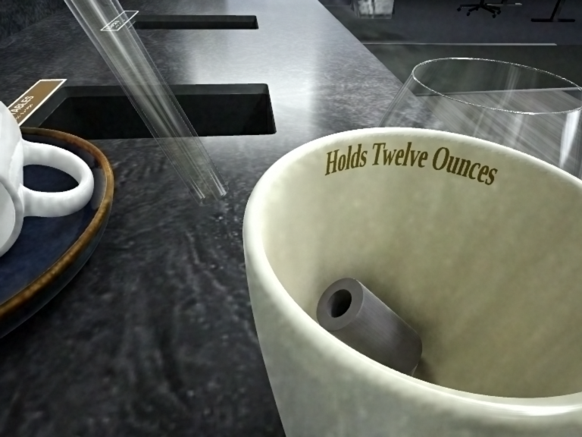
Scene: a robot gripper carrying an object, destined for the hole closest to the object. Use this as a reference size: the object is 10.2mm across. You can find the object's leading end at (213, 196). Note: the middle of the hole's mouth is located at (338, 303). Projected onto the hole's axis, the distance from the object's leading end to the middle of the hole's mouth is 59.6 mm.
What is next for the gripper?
Tilt the object's tail end 18.3° toward the bottom of the picture and 3.8° to the far side, pivoting on its leading end. Move the object 1.8 mm toward the bottom of the picture and 3.9 mm to the near side. Then guide it straight in.
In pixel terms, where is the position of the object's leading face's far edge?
(209, 192)
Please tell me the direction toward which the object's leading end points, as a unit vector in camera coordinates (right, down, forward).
[0.41, 0.78, 0.47]
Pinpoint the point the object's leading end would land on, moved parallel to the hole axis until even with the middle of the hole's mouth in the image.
(336, 294)
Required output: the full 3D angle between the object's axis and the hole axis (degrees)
18.7°
